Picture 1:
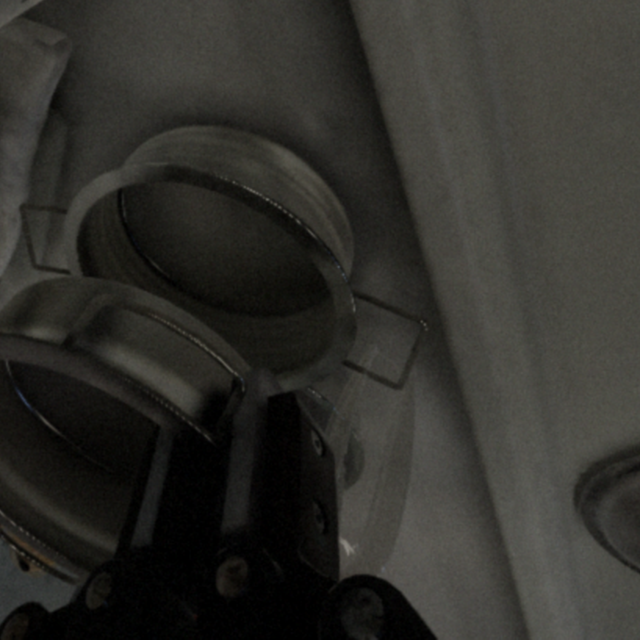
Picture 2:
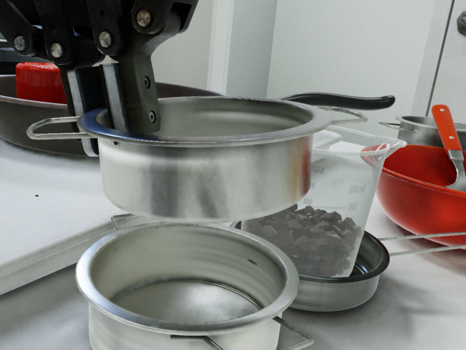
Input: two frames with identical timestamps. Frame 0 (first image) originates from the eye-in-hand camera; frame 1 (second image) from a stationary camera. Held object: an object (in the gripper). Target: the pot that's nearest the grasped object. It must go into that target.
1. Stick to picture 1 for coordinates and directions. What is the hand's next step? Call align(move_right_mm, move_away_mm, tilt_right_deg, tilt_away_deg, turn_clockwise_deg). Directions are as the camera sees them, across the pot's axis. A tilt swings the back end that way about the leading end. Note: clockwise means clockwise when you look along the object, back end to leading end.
align(3.9, -4.0, 0, 6, 0)
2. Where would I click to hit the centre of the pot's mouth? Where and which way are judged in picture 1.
(194, 293)
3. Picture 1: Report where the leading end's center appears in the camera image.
(129, 392)
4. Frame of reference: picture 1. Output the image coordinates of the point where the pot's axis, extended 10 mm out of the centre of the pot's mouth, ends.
(183, 316)
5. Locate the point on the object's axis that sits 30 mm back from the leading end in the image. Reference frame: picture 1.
(78, 489)
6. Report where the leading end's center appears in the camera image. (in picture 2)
(208, 184)
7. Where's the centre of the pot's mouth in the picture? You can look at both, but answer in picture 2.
(190, 262)
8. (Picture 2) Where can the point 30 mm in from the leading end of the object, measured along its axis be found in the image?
(206, 113)
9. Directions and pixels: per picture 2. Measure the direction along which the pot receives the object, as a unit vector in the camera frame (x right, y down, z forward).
[-0.09, 0.95, 0.28]
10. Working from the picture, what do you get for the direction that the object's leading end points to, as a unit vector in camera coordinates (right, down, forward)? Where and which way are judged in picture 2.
[0.00, 0.95, 0.31]
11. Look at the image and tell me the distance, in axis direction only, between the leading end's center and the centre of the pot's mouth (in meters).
0.0389 m
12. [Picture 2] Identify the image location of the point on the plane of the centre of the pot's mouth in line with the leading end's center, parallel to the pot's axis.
(201, 266)
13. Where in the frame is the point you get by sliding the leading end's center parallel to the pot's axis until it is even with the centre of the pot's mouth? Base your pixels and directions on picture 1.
(180, 294)
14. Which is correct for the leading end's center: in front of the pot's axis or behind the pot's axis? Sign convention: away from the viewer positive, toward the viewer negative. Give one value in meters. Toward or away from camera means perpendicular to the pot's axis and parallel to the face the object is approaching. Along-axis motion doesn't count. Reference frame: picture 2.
-0.0029
